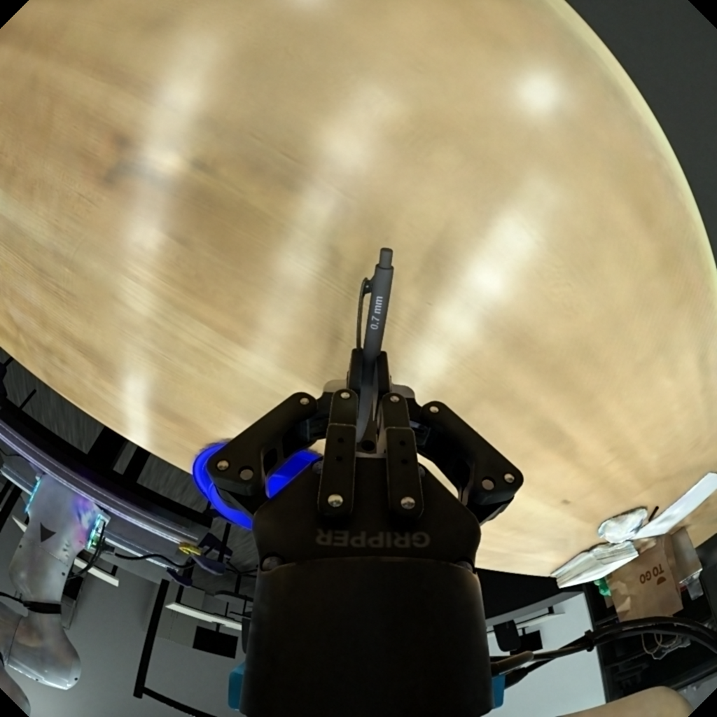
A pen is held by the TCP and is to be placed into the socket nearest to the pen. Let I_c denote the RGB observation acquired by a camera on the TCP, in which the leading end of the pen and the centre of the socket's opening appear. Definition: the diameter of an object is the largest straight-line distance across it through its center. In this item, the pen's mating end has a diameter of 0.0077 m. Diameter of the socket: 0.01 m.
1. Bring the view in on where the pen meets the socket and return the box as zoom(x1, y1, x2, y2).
zoom(310, 380, 410, 480)
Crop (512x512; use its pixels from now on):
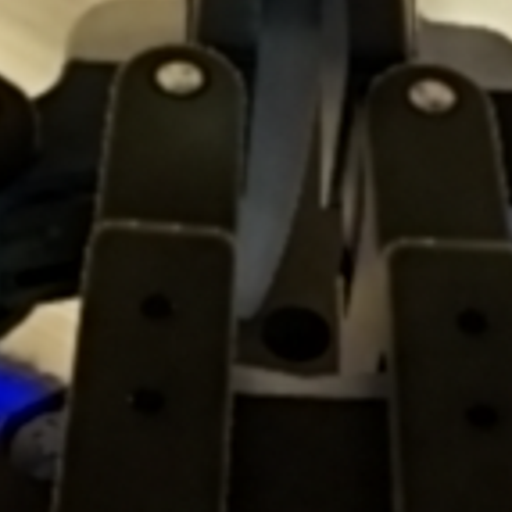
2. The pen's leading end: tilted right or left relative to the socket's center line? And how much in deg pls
0°
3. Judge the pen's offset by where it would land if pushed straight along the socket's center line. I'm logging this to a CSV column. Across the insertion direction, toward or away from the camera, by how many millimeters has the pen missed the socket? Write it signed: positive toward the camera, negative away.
-2.9
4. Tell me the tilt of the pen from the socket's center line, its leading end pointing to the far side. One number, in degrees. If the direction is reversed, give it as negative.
0
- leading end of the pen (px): x=242, y=307
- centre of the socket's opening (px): x=295, y=333
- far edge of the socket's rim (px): x=299, y=306
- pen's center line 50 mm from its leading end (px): x=280, y=39
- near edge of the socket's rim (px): x=291, y=361
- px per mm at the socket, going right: 7.2
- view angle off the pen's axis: 40°
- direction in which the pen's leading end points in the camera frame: [-0.09, 0.81, 0.58]
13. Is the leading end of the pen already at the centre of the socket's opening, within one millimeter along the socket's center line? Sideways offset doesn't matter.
yes
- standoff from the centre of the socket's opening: 0.3 mm
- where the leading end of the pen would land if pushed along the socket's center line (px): x=242, y=309
